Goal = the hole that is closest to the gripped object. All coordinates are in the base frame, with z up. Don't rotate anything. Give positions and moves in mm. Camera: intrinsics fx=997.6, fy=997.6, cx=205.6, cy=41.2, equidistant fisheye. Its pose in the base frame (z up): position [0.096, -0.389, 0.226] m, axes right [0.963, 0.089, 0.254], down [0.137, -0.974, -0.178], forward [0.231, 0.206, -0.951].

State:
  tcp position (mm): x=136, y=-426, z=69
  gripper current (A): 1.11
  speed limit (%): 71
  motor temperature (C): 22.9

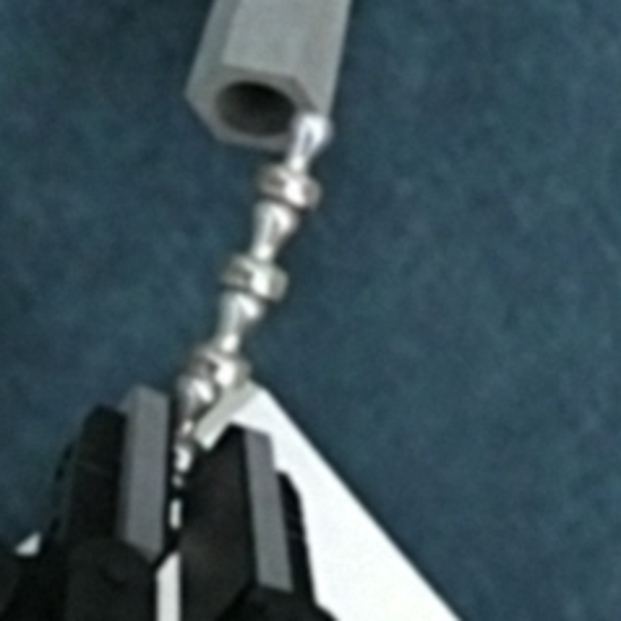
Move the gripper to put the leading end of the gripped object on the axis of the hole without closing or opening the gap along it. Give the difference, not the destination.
x=-9, y=-1, z=-7
